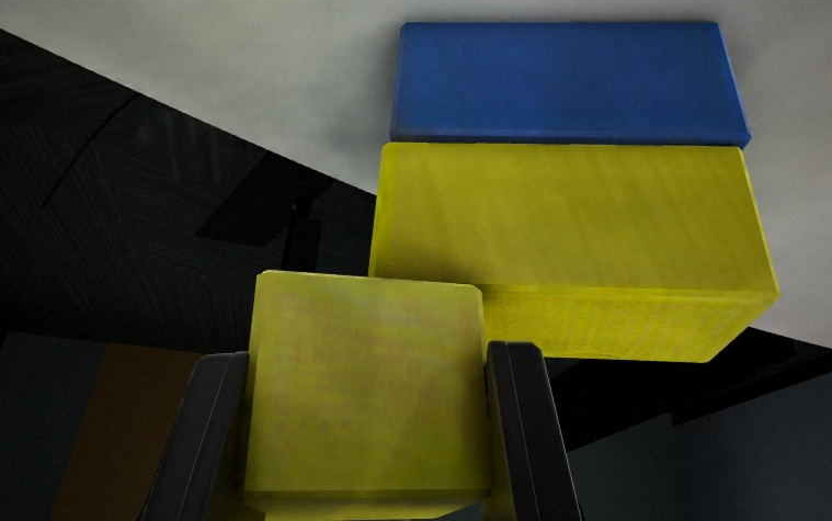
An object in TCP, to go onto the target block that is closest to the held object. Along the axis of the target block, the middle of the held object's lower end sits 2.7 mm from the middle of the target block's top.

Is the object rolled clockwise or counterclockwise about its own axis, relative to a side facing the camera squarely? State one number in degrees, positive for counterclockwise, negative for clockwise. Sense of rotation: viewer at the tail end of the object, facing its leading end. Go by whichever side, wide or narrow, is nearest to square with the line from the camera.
-8.1
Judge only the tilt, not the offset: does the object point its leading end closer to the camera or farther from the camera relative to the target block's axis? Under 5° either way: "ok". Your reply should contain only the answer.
ok
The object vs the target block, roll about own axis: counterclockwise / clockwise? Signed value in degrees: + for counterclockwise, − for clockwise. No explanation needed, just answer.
-16.3
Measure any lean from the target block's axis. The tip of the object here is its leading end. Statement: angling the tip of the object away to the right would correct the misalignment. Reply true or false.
true
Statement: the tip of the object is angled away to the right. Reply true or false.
false
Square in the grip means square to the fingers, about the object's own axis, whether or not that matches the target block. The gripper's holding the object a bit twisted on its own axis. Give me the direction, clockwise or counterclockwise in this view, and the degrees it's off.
Clockwise, 11.9°
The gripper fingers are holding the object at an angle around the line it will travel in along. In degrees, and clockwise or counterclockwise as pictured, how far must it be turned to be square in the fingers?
11.9 degrees, counterclockwise
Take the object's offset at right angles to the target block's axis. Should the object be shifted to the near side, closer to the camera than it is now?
No
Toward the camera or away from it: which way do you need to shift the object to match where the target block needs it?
Away
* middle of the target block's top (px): [556, 329]
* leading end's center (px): [359, 317]
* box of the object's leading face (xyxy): [257, 266, 484, 353]
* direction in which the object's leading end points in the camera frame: [-0.04, -0.88, 0.47]
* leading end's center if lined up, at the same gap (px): [557, 344]
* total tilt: 5.4°
